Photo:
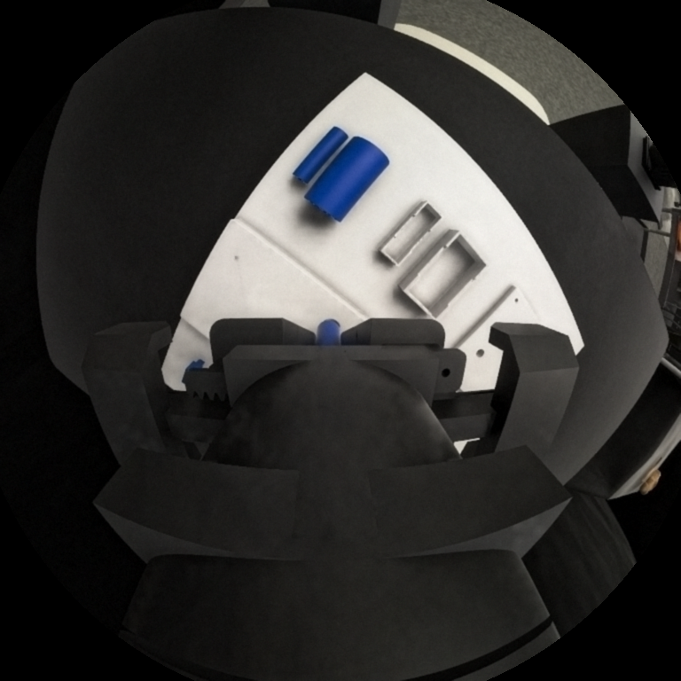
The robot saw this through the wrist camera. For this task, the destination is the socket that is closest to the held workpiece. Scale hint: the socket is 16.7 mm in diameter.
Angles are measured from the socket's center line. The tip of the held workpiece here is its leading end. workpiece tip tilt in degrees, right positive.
-3
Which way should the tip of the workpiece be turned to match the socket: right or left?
Right
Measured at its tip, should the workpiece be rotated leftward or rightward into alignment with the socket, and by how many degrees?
Rightward, 3°
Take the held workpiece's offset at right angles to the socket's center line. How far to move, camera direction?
11 mm away from the camera.
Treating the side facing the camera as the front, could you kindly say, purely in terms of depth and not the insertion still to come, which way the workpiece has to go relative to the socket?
Toward the back
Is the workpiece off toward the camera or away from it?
toward
